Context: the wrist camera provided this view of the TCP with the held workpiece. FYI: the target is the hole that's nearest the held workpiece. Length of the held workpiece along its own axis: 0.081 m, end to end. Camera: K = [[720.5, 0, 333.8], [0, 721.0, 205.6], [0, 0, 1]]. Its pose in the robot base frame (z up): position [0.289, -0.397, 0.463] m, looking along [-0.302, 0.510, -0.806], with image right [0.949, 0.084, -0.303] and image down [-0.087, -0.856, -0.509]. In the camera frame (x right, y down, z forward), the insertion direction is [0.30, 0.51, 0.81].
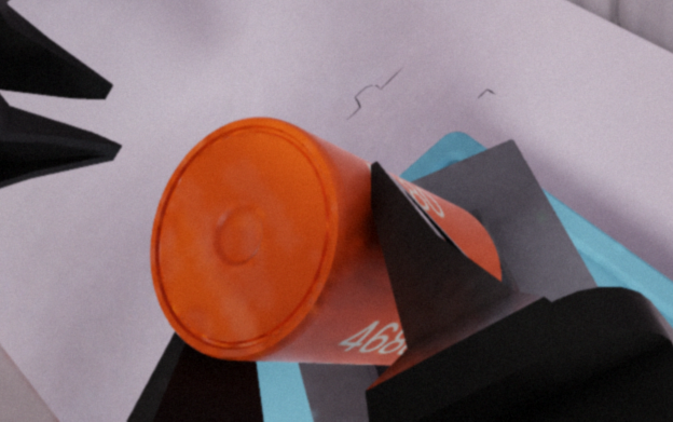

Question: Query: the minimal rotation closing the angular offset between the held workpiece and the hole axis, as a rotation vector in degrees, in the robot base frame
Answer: [-17, 14, 0]
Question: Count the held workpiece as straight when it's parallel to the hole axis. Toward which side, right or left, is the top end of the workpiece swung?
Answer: left
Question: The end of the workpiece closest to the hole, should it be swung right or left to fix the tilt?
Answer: It should be swung left.
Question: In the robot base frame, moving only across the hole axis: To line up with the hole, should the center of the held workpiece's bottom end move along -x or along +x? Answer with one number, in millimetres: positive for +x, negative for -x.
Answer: -0.3
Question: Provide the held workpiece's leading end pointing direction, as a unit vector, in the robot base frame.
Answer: [0.24, 0.30, -0.92]
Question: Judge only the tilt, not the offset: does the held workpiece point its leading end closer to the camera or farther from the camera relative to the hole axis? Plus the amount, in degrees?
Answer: 10° farther
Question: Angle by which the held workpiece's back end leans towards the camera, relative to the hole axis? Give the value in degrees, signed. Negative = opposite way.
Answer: 10
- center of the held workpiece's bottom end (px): (422, 281)
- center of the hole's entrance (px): (433, 304)
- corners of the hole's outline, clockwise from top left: (334, 267), (479, 207), (549, 347), (382, 413)
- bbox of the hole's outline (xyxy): [334, 207, 549, 413]
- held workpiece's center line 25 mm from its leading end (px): (379, 270)
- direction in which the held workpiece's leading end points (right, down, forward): [0.53, 0.20, 0.82]
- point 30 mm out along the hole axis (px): (411, 259)
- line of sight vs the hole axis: 26°
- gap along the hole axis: 17.2 mm
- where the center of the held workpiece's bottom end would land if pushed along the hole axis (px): (434, 305)
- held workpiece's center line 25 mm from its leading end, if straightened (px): (402, 239)
